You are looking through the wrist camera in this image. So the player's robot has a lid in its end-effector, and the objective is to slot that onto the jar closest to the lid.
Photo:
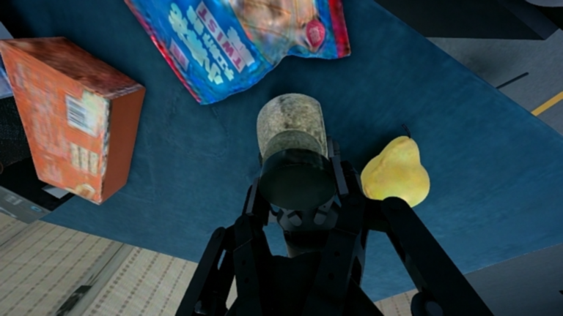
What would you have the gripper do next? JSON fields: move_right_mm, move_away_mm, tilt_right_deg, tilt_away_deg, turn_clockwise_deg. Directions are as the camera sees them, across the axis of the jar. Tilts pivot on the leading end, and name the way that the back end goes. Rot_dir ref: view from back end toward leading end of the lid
{"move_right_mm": -3.8, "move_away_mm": -2.9, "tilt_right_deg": -1, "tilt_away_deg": -6, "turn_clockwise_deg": 0}
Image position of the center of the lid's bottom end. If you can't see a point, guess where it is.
(296, 174)
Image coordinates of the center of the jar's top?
(292, 166)
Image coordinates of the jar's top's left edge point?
(262, 164)
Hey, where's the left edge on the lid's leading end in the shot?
(261, 173)
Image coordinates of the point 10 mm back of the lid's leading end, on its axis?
(296, 183)
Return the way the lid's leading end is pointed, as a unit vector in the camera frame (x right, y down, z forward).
[0.07, -0.68, 0.73]
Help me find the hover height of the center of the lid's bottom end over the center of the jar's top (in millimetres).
7.4
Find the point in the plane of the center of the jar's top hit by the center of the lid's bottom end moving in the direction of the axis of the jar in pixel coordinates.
(296, 168)
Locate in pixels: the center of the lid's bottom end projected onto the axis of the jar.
(292, 171)
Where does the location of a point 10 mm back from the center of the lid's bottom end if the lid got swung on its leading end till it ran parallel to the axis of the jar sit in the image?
(296, 182)
